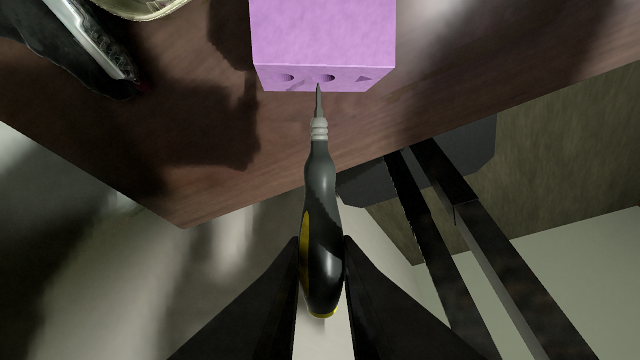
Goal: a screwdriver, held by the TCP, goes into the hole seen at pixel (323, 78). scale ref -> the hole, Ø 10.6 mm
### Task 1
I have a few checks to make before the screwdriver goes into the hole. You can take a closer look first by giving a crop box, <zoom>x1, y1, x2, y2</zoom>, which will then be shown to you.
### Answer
<zoom>270, 40, 380, 150</zoom>
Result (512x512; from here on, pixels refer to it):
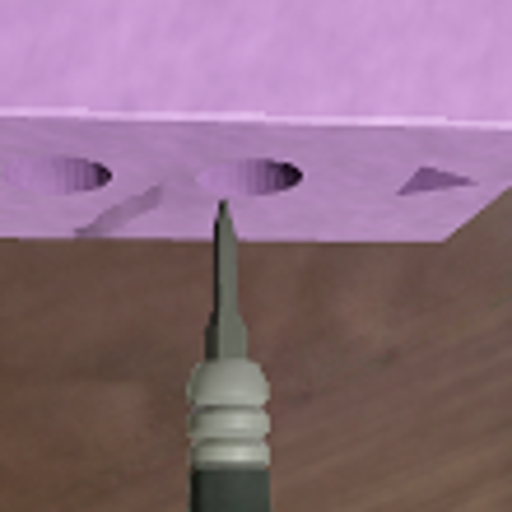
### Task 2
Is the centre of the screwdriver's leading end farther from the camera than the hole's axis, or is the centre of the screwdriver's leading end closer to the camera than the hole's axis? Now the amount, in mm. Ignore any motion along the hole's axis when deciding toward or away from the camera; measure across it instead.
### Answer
7 mm closer
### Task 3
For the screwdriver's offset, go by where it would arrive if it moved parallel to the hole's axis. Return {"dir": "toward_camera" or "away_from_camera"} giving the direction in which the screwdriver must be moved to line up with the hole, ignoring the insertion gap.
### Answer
{"dir": "away_from_camera"}
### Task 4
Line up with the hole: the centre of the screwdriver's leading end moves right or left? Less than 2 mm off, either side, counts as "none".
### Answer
right
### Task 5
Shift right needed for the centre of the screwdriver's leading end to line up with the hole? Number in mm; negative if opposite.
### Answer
3
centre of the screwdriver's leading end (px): [223, 199]
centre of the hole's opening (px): [249, 178]
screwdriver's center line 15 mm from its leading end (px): [226, 365]
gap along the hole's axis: 4 mm
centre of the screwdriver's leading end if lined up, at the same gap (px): [251, 221]
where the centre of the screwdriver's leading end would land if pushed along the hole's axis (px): [222, 153]
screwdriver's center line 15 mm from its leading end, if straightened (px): [228, 364]
